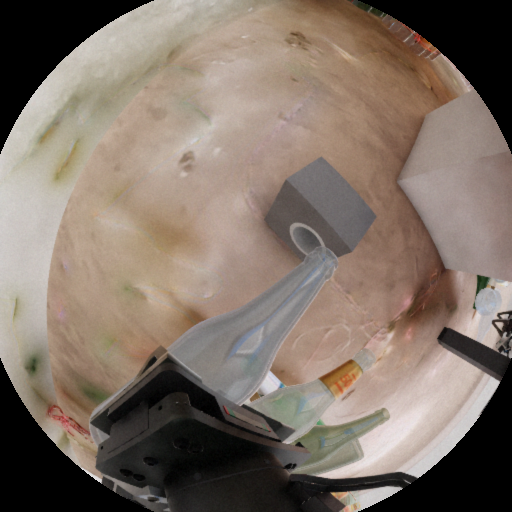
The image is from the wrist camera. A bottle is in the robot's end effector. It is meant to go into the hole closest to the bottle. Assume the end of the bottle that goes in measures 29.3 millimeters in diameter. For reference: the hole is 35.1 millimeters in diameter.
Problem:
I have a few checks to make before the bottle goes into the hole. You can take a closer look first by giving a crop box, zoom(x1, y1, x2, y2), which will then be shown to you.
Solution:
zoom(250, 220, 400, 370)
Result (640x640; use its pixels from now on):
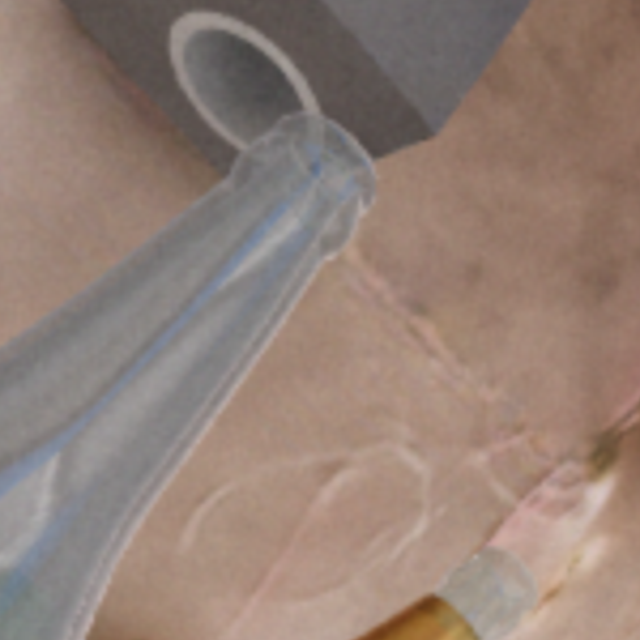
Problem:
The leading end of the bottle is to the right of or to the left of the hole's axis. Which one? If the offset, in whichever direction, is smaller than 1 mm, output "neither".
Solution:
Right
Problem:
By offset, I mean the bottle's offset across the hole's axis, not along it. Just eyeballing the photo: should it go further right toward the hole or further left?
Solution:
It should go further left.
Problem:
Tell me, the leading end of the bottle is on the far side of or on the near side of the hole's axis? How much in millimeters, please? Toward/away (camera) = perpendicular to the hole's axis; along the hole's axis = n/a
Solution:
5.8 mm to the near side
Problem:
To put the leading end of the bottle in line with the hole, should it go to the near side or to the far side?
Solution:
Far side
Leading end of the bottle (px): [330, 158]
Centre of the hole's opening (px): [243, 93]
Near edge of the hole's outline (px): [270, 57]
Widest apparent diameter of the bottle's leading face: 122 px
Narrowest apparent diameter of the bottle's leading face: 65 px
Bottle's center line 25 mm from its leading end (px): [259, 237]
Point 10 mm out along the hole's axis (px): [215, 121]
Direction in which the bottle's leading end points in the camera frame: [0.72, -0.63, 0.29]
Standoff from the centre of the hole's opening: 0.1 mm
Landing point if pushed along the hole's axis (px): [330, 157]
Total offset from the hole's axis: 24.2 mm
